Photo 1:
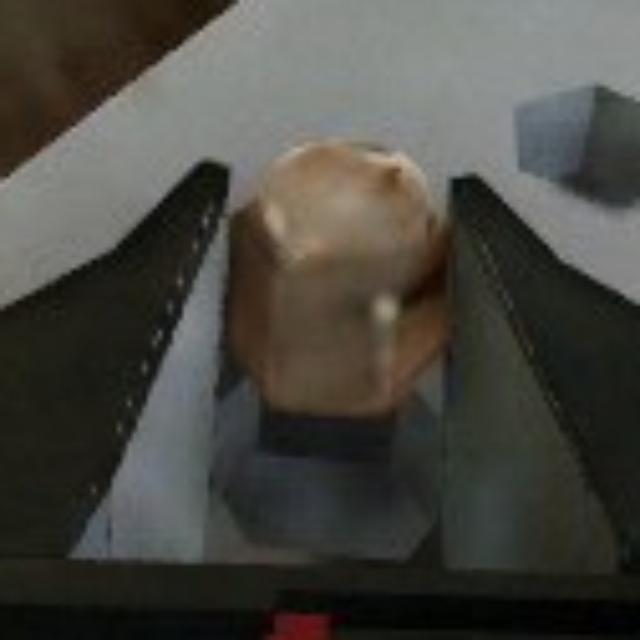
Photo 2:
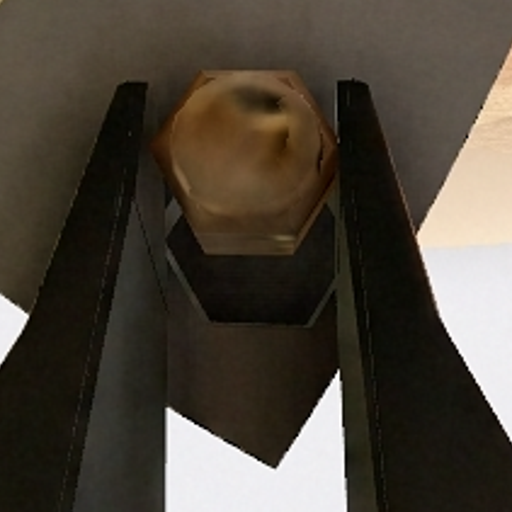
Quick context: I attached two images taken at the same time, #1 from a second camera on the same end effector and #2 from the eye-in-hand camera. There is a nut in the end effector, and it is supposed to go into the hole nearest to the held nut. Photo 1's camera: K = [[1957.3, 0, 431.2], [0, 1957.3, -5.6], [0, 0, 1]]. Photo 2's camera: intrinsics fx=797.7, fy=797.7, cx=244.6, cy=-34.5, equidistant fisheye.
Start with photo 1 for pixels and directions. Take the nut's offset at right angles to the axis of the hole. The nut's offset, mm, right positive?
-1.1 mm

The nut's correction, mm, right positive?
1.1 mm

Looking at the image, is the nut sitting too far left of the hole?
Yes

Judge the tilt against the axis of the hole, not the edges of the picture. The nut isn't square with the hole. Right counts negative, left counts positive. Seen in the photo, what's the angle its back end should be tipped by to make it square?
-2°

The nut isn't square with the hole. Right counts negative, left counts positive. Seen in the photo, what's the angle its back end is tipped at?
2°

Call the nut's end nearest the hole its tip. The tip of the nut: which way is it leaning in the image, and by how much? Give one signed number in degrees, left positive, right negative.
-2°

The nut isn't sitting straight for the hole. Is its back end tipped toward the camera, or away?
Away

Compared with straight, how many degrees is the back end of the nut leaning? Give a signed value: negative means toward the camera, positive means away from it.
+4°

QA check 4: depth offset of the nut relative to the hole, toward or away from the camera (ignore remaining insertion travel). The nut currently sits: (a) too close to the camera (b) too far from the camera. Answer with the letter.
b

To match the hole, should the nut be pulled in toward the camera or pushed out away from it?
Pulled in

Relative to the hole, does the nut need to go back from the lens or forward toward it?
Forward toward the lens, 5.2 mm.
